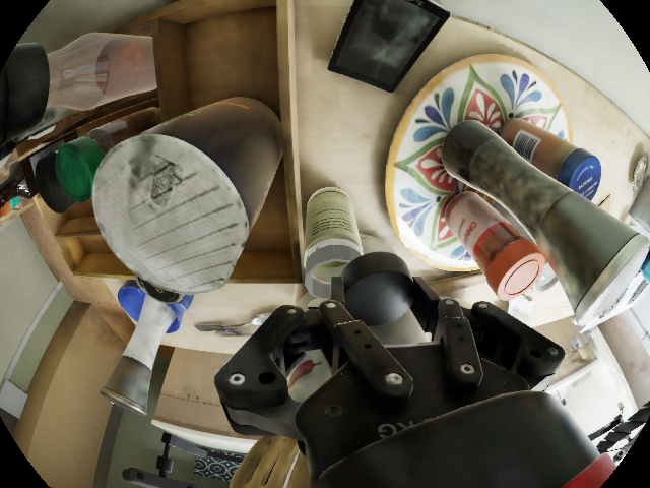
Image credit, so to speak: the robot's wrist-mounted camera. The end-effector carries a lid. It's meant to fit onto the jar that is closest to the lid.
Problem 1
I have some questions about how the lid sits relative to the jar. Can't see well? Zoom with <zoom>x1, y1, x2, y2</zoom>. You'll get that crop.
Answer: <zoom>250, 170, 450, 370</zoom>
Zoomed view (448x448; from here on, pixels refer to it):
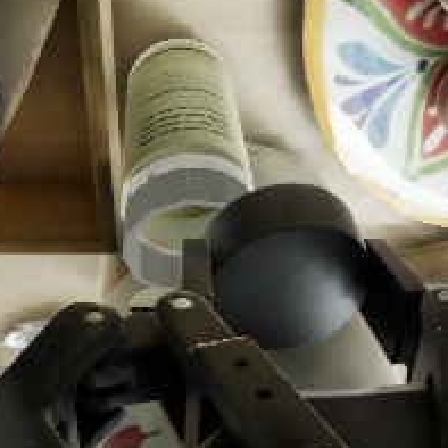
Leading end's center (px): x=278, y=250
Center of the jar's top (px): x=193, y=253
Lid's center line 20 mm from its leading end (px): x=290, y=295
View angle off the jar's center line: 46°
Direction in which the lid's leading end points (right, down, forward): [-0.03, -0.52, 0.85]
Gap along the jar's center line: 4.6 mm
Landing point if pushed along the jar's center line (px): x=275, y=239
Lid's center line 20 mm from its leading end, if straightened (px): x=289, y=300

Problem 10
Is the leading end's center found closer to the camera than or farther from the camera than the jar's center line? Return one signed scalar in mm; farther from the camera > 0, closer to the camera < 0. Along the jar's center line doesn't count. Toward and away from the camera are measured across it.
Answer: 0.0

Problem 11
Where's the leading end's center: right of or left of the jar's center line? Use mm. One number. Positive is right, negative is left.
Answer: 26.1

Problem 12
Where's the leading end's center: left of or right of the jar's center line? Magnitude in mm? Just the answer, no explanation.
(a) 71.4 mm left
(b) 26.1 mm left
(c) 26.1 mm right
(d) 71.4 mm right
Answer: c

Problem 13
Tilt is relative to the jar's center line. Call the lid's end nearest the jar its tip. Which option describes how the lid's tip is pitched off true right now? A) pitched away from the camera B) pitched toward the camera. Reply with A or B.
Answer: A

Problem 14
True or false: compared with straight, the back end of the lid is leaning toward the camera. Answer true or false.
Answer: true
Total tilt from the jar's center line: 6°
